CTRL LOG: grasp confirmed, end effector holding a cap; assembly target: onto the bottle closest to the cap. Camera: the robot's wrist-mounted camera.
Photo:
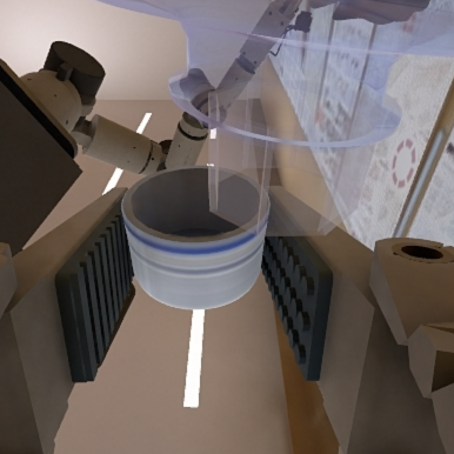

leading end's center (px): (195, 197)
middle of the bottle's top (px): (278, 195)
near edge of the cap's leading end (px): (186, 243)
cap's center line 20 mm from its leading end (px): (197, 263)
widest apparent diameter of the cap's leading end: 149 px
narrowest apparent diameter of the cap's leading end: 79 px
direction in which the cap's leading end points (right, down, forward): [-0.02, -0.78, -0.63]
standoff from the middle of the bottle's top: 6.9 mm
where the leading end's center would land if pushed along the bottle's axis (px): (194, 170)
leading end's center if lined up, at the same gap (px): (274, 225)
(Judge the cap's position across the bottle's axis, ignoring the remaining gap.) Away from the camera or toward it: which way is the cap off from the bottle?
away
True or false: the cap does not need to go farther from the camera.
True
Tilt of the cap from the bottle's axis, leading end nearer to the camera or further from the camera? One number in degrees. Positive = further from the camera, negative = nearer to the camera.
-0.9
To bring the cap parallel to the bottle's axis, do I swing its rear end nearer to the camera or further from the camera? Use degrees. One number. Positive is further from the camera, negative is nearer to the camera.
-0.9
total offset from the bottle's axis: 19.7 mm
